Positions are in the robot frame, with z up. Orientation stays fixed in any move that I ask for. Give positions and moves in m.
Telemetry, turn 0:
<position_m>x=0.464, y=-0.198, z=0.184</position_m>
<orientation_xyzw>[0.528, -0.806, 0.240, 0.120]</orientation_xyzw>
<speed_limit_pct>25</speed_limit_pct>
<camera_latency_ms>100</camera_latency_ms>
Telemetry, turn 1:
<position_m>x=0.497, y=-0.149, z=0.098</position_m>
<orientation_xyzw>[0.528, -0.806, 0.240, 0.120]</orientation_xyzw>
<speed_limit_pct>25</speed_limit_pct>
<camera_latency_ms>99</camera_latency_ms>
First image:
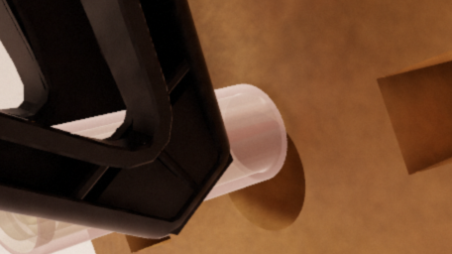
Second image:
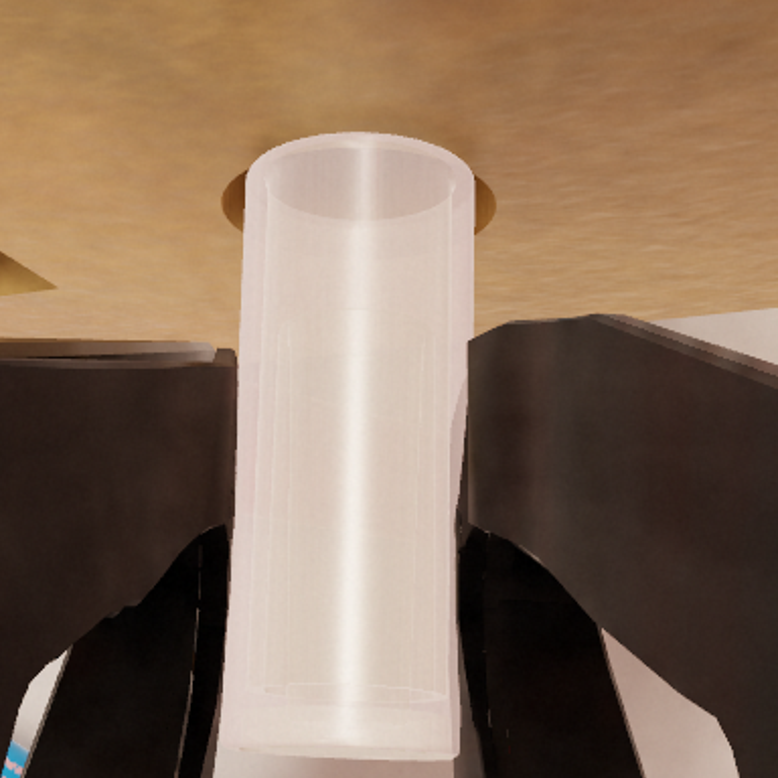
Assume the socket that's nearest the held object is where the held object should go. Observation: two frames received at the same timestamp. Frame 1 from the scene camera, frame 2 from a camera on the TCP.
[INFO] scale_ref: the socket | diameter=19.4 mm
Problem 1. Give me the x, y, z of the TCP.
x=0.497, y=-0.149, z=0.098
